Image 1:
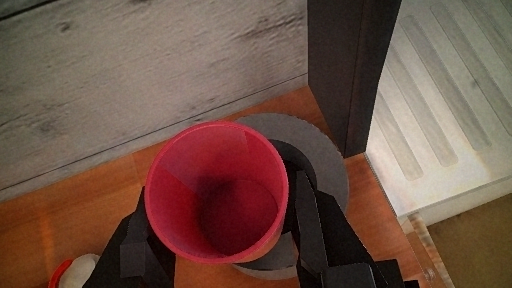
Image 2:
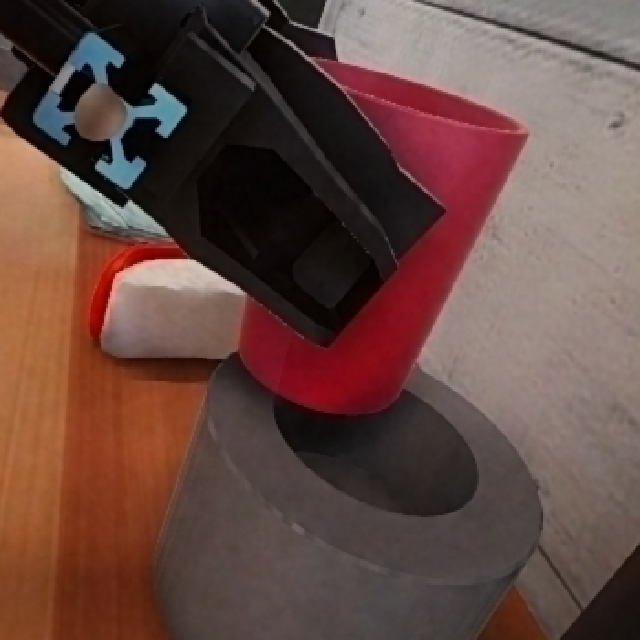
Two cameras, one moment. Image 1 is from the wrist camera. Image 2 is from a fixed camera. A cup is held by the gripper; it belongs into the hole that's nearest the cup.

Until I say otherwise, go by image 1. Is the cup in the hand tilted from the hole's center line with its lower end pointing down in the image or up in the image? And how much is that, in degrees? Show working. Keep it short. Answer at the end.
Lower end at (240,218)
50 mm back along its center line: (218,192)
If it were straight, that would be at (217,183)
The difference has a component of 9.2 px down in the image
At about 3.31 px/mm, that's 9.2 / 3.31 = 2.8 mm
Its tail end leans asin(2.8 / 50) = 3° that way, so its lower end points up in the image
Answer: Up, 3 deg

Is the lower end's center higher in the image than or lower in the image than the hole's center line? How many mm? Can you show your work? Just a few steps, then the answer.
Lower end at (240,218), hole at (266,186)
Gap along the axis ≈ 4.6 mm
Pushed straight in, it lands at (242,220)
Its miss has a component of 33.5 px down in the image
Scale that way ≈ 2.43 px/mm
Offset = 33.5 / 2.43 = 13.8 mm
Answer: Lower, 13.8 mm
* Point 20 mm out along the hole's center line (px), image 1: (261,171)
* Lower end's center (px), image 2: (318,364)
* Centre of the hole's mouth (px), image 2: (376,432)
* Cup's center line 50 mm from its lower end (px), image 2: (399,119)
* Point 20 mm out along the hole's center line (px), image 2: (417,346)
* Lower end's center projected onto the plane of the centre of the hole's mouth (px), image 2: (311,382)

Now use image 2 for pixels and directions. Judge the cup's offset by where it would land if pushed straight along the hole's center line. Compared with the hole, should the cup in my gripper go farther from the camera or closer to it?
It should go closer to the camera.

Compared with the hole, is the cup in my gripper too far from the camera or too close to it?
It's too far from the camera.
